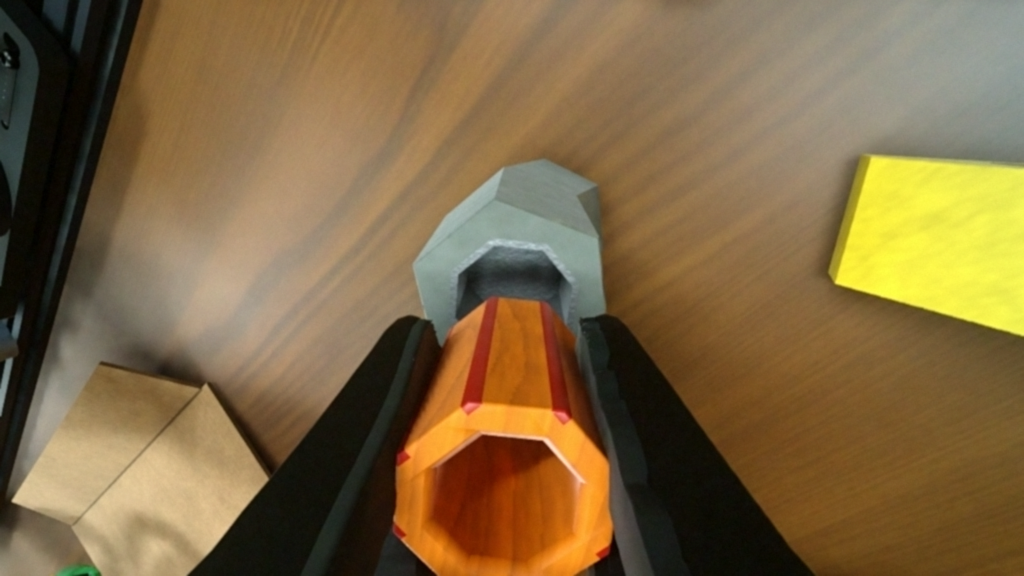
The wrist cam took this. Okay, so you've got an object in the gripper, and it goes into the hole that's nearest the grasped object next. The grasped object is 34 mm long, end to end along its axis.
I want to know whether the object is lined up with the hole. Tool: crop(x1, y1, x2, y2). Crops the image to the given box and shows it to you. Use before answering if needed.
crop(330, 136, 770, 576)
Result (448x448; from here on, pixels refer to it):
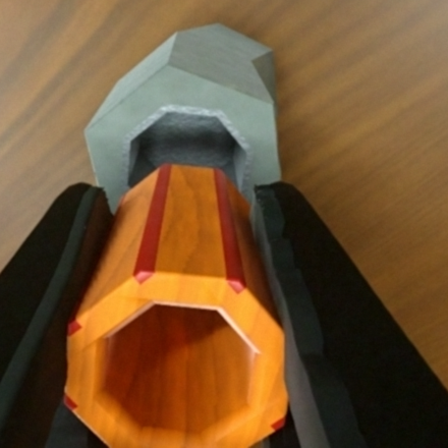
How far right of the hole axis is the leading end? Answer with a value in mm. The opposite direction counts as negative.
0.5
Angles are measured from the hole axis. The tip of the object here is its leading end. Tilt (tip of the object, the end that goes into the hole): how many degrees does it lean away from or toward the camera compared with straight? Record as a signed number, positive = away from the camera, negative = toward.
6°
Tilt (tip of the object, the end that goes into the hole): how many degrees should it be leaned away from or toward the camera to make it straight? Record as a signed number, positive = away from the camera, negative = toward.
-6°
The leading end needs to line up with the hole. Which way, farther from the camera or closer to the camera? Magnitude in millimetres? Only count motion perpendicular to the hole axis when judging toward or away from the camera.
Closer, 1.9 mm
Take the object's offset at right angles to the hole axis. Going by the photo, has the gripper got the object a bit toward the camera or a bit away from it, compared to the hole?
A bit away from the camera, 1.9 mm.
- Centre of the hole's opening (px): x=186, y=169
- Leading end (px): x=185, y=228
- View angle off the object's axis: 24 degrees
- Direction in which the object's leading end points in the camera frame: [0.02, -0.26, 0.97]
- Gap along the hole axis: 19.9 mm
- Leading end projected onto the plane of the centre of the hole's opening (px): x=188, y=178
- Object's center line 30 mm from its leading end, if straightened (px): x=178, y=377
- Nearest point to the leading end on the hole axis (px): x=183, y=218
